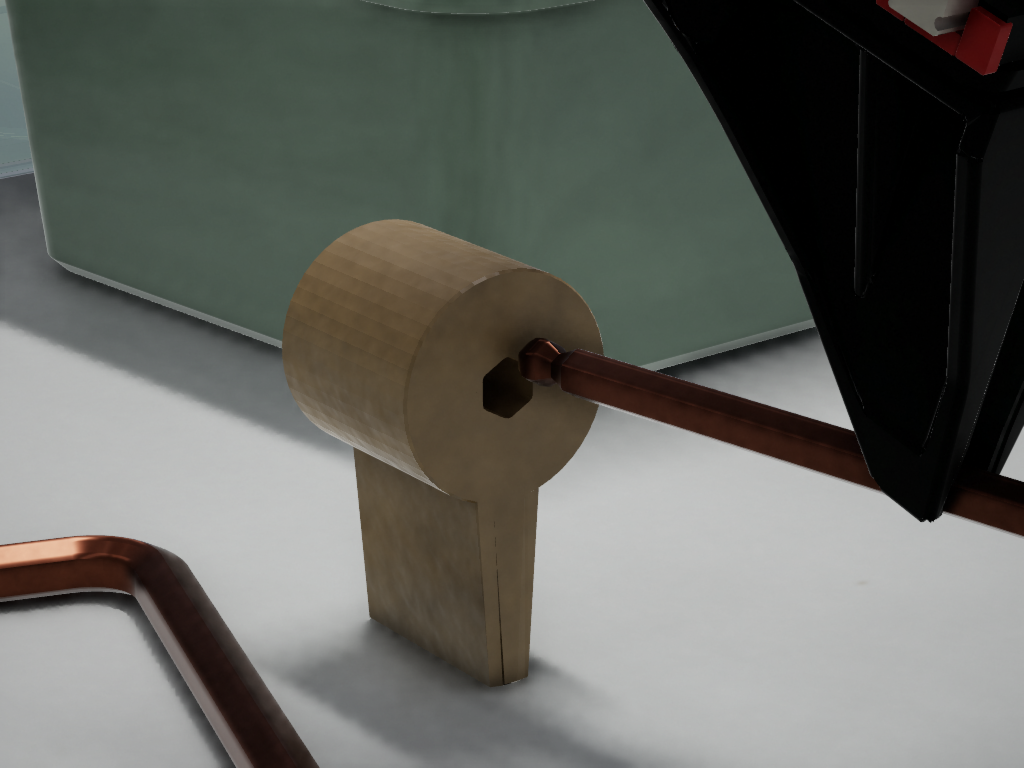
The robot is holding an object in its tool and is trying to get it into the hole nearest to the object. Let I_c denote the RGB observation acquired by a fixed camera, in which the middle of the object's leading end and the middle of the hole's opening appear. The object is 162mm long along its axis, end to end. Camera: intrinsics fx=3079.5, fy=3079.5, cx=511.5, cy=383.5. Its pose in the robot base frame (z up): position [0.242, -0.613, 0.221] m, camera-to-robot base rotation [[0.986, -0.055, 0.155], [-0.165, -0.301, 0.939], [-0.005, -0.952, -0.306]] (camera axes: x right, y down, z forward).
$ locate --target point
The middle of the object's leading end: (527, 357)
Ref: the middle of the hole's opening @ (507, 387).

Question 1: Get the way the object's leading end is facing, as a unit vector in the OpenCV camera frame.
[-0.67, -0.21, 0.71]
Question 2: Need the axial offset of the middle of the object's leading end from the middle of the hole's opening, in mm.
2.5 mm
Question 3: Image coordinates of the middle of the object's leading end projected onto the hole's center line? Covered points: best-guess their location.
(516, 391)
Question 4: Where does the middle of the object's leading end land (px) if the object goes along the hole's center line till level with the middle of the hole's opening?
(519, 353)
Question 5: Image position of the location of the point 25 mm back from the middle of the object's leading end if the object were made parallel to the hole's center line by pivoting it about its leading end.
(612, 393)
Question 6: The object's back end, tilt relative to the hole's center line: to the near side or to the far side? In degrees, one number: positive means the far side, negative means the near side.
6
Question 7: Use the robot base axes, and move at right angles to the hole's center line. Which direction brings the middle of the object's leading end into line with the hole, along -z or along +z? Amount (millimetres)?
-z, 5.8 mm
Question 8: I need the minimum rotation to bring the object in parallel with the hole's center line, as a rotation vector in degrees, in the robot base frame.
[1, 0, -7]
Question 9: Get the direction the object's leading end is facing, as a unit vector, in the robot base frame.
[-0.53, 0.85, -0.01]
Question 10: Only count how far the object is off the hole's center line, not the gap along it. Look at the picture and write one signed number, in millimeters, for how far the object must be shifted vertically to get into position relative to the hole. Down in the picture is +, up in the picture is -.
+6.2 mm
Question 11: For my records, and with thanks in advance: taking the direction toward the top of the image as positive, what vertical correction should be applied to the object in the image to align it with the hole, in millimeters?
-6.2 mm
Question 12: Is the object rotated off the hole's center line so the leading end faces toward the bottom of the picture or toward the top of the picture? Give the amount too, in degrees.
Down, 4 degrees
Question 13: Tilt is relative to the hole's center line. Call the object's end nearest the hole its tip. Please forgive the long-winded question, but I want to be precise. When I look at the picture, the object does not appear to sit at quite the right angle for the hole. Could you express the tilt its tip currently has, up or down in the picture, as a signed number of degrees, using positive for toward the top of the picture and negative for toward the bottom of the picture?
-4°
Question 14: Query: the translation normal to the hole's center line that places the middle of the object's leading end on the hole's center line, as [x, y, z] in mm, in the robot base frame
[-2.2, -1.0, -5.8]
